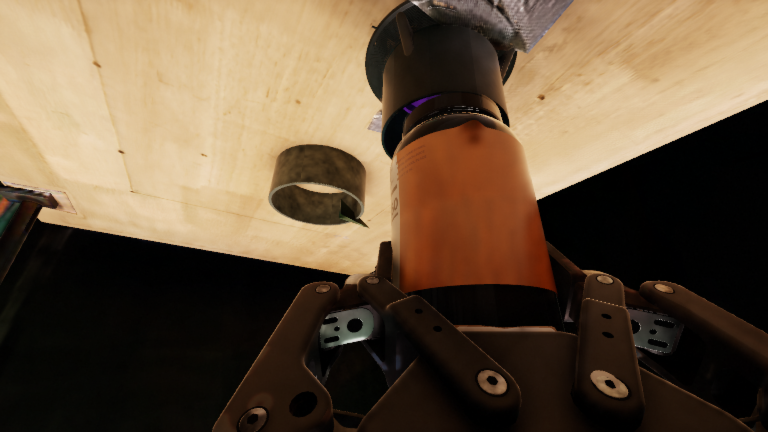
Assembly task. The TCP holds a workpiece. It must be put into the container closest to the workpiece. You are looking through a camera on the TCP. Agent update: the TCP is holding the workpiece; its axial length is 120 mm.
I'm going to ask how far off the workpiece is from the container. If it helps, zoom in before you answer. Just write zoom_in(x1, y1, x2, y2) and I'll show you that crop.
zoom_in(300, 0, 720, 420)
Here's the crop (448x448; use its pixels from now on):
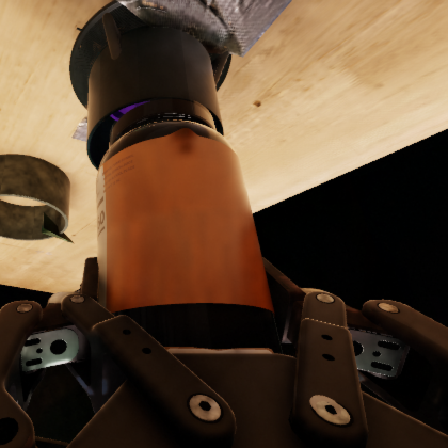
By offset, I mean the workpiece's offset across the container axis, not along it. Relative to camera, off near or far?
Near
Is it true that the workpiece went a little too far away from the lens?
No
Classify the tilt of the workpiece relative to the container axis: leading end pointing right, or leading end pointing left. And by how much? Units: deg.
1° left
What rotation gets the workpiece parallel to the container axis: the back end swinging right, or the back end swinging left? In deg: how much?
1° left
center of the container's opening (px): [152, 149]
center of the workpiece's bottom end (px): [159, 136]
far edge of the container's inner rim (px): [156, 184]
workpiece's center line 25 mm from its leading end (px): [164, 174]
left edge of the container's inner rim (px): [90, 157]
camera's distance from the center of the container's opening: 20.9 cm
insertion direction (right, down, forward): [0.03, -0.90, 0.43]
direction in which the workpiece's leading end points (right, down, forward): [0.01, -0.90, 0.43]
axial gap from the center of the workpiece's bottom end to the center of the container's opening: 4.7 mm
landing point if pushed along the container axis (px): [159, 130]
